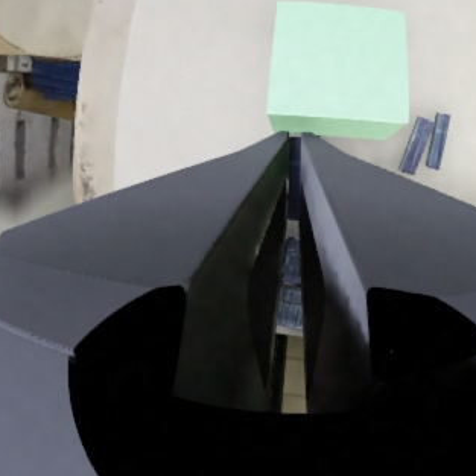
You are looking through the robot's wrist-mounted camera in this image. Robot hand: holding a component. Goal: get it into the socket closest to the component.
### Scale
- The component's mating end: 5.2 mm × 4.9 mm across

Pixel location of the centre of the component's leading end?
(295, 138)
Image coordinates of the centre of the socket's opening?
(296, 129)
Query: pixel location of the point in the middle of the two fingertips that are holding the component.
(295, 151)
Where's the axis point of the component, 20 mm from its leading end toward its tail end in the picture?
(298, 208)
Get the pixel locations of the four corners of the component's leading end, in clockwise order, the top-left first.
(286, 137), (303, 136), (303, 139), (286, 140)
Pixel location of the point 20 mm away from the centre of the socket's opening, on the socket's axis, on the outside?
(292, 197)
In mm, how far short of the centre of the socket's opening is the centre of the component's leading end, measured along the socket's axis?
3 mm
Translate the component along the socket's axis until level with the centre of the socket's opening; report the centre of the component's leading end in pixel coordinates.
(295, 127)
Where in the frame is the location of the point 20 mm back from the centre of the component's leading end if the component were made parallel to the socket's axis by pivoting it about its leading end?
(290, 208)
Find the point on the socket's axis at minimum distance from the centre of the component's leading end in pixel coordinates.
(295, 140)
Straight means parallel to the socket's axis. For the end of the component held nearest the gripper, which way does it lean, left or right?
right
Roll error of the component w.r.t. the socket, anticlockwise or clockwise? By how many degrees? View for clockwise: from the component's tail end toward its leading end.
Unclear from this view: somewhere between 34° clockwise and 6° anticlockwise. A closer look or another angle would help.
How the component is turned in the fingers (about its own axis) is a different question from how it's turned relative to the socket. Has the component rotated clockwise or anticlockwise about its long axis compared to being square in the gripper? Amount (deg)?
Hard to tell from this view: probably between 10° clockwise and 29° anticlockwise. I'd look again from closer, or from another side.
